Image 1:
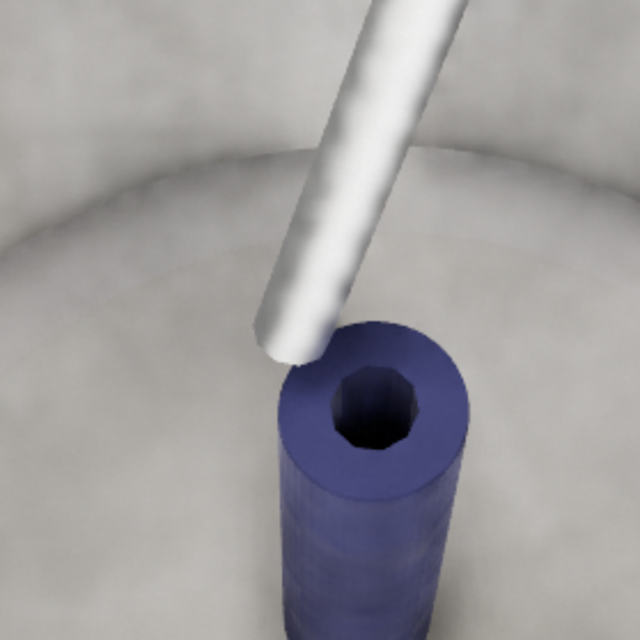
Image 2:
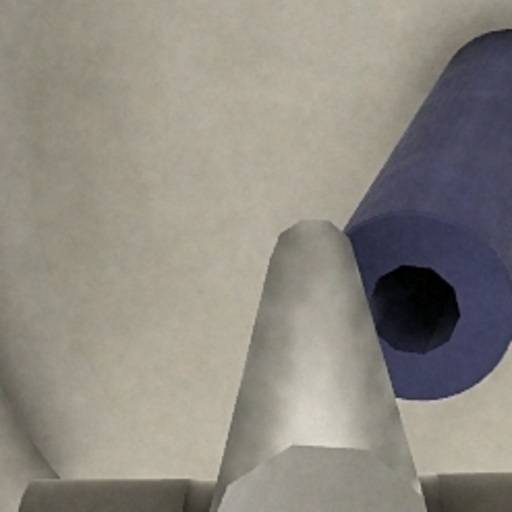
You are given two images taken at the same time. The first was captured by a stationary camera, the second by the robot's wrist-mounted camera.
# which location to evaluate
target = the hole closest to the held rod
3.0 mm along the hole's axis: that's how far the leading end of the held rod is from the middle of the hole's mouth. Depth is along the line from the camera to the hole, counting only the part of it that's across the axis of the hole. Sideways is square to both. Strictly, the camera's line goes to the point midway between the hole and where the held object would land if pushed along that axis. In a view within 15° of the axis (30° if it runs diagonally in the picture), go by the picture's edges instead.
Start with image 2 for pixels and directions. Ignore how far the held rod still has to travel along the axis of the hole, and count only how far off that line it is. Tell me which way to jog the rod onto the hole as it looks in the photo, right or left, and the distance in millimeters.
Right, 7.6 millimeters
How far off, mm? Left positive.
7.6 mm
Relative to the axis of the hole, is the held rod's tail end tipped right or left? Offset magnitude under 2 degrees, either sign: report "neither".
right
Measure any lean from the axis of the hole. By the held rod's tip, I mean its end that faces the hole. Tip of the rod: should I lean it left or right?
Right.
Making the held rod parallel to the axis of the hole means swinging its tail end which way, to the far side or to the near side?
far side
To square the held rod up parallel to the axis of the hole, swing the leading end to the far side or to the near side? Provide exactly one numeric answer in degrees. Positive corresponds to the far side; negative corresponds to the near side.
-20.3
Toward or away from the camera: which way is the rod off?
Toward the camera
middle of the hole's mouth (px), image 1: (374, 407)
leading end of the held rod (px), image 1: (291, 333)
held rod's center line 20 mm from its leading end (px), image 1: (364, 145)
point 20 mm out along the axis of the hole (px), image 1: (384, 290)
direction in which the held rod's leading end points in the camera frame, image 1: [-0.34, 0.71, 0.61]
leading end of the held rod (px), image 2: (312, 261)
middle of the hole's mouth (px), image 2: (413, 309)
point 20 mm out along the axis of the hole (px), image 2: (353, 435)
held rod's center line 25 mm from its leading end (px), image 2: (313, 302)
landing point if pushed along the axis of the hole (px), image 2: (322, 246)
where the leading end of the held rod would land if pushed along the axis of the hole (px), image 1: (291, 350)
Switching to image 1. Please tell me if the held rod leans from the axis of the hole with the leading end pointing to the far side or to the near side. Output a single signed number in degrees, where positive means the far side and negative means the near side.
-15.8
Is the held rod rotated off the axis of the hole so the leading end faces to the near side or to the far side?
near side
